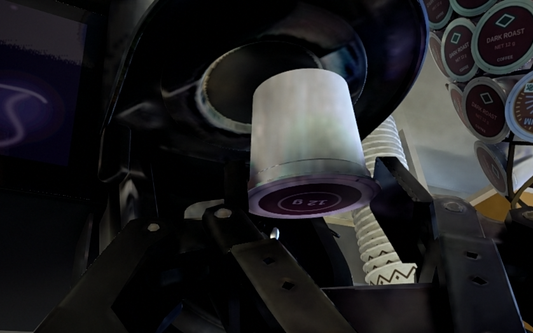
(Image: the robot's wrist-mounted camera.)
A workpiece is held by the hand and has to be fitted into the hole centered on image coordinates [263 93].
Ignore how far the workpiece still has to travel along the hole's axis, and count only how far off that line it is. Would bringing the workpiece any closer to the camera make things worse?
Yes
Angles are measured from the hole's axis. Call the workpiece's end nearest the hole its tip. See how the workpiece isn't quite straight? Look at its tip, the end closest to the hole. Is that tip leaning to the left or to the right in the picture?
Right
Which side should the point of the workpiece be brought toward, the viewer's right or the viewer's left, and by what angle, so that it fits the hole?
The viewer's left, 4°
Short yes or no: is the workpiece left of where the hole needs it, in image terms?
No
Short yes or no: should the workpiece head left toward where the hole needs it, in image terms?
Yes
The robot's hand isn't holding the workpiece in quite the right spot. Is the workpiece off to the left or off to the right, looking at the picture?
It's off to the right.
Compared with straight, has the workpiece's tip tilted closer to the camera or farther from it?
Closer to the camera.
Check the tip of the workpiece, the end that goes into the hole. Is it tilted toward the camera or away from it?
Toward the camera
